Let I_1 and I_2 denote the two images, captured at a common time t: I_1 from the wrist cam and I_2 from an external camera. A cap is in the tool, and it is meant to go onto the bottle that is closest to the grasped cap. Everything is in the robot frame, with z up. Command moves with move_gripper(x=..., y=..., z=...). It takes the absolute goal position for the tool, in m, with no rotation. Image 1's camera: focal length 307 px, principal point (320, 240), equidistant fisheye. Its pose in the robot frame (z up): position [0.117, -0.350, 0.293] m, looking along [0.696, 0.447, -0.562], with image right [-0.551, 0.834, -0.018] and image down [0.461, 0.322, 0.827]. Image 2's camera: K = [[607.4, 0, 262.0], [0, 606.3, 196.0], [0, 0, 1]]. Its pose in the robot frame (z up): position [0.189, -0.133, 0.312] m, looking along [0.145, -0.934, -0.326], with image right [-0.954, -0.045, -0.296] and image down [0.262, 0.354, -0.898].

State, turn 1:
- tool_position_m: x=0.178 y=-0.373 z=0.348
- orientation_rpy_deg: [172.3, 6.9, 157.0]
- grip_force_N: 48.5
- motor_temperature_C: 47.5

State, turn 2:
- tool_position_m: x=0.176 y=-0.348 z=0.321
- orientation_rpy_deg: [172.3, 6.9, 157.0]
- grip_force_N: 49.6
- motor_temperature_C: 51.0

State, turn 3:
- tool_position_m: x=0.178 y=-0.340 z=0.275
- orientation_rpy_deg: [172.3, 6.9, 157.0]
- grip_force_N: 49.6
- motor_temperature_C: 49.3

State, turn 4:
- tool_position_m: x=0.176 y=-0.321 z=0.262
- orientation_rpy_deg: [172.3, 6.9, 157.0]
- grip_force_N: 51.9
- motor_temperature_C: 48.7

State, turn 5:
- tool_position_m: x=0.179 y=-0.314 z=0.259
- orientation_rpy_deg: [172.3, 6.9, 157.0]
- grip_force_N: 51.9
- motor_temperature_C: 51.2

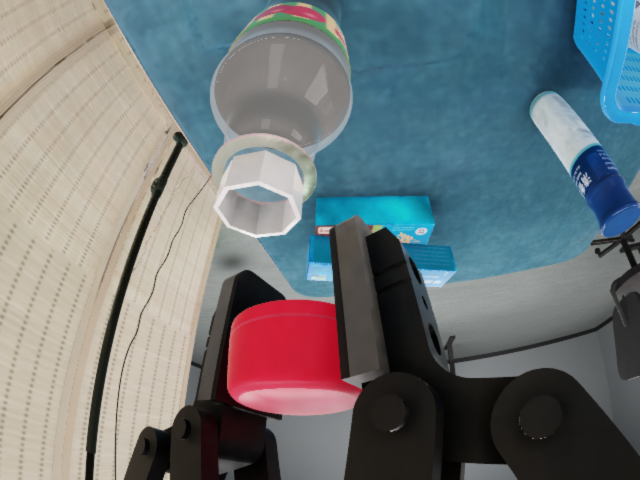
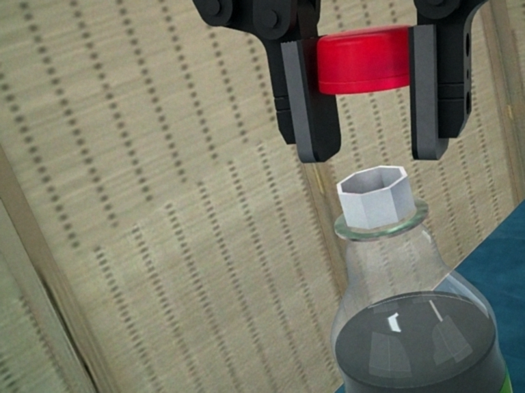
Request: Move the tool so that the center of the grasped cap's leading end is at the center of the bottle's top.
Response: move_gripper(x=0.186, y=-0.326, z=0.225)
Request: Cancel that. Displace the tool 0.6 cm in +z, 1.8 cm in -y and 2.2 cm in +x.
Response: move_gripper(x=0.201, y=-0.332, z=0.265)
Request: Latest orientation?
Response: [172.3, 6.9, 157.0]
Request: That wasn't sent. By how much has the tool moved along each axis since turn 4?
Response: x=0.003 y=0.007 z=-0.003
